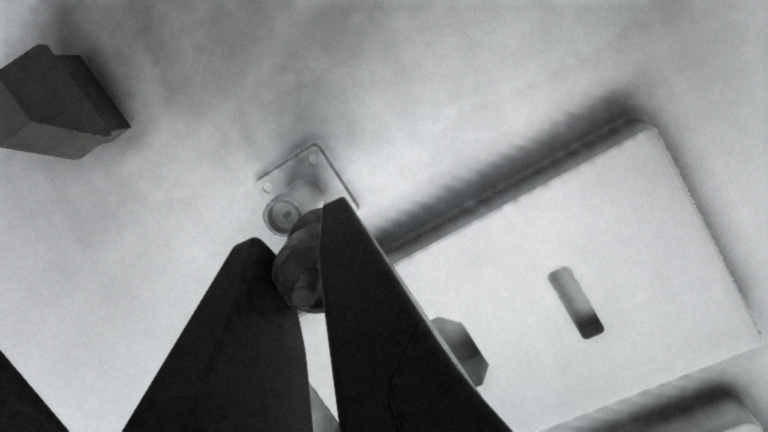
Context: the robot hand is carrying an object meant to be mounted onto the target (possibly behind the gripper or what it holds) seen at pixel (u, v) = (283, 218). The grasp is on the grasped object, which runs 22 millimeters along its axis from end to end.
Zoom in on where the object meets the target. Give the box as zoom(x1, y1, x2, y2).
zoom(260, 140, 470, 350)
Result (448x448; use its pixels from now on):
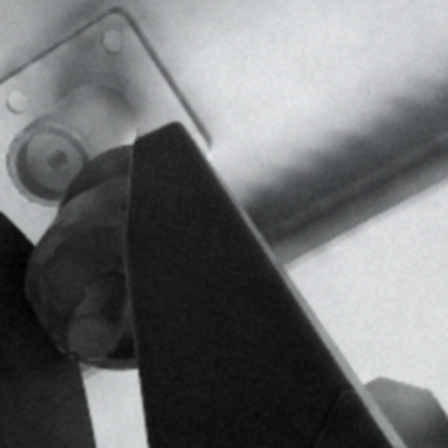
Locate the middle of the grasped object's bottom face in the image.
(145, 220)
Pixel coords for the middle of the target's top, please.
(49, 167)
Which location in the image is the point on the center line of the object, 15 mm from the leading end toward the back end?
(111, 293)
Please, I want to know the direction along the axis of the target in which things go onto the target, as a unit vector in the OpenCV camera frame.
[0.15, -0.30, 0.94]
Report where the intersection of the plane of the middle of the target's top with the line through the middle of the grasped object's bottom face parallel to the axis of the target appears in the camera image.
(149, 214)
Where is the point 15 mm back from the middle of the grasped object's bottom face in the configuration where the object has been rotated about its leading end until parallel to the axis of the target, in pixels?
(95, 289)
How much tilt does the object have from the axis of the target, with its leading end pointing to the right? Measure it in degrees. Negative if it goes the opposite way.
-5
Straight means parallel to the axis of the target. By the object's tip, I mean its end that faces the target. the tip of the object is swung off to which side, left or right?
left
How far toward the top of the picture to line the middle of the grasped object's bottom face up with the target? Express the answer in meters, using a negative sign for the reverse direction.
0.0040
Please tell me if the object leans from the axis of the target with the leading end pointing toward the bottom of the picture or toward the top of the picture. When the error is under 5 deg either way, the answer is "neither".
neither
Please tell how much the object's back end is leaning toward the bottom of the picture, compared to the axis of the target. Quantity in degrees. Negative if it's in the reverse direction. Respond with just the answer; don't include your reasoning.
1
